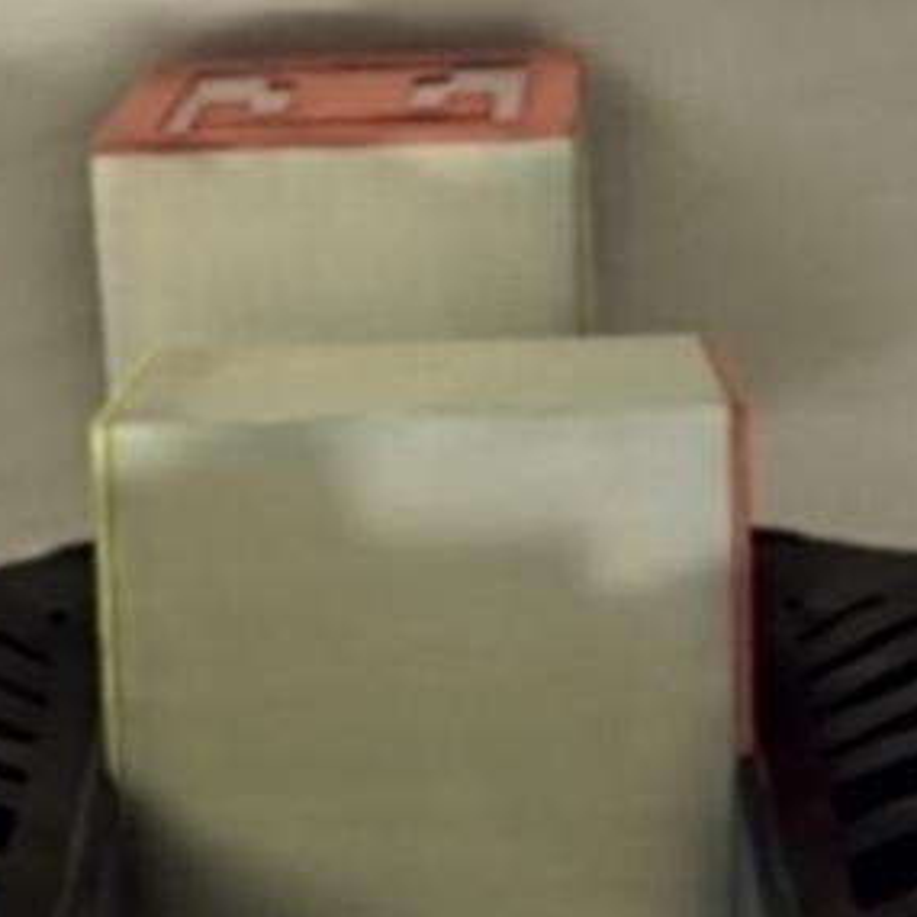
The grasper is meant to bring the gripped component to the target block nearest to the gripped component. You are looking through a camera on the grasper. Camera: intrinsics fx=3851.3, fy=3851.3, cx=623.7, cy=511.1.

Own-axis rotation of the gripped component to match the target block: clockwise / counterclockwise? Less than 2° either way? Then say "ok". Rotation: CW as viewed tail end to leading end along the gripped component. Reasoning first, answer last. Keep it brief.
Across its leading end, its midline runs from (159, 616) to (718, 600)
Matched to the target block, that would run from (159, 621) to (717, 595)
So it's rolled about 1° clockwise
Answer: ok

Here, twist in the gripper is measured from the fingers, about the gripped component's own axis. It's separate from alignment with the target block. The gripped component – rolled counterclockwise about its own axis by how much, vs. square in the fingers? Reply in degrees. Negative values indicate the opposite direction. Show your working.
Across its leading end, its midline runs from (159, 616) to (718, 600)
Square in the fingers, that would run from (159, 619) to (718, 598)
So it's rolled about 1° clockwise
Answer: -1

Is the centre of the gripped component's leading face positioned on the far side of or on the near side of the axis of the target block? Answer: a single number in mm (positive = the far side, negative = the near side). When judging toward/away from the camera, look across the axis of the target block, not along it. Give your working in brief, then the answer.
Leading end at (439, 608), target block at (345, 379)
Gap along the axis ≈ 29.3 mm
Pushed straight on, it lands at (467, 465)
Its miss has a component of 50.9 px to the far side
Scale that way ≈ 15.83 px/mm
Offset = 50.9 / 15.83 = 3.2 mm
Answer: 3.2

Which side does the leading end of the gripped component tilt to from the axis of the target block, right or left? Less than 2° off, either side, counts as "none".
none

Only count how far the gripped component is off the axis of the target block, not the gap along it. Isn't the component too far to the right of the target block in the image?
Yes

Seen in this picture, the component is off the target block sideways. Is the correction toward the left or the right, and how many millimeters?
Toward the left, 8.5 mm

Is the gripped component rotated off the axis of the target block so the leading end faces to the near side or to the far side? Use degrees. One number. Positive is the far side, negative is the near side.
7

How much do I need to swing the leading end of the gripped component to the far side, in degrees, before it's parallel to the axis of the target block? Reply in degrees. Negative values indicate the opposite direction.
-7

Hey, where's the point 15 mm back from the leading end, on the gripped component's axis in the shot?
(434, 663)

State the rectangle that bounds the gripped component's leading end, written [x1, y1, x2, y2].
[147, 334, 723, 878]

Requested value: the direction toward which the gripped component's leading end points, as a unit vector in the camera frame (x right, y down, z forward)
[-0.03, -0.16, 0.99]

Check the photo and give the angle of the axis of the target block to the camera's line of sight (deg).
15

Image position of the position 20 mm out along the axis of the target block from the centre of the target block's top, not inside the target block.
(315, 466)

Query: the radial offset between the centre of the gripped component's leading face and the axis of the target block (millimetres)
9.1
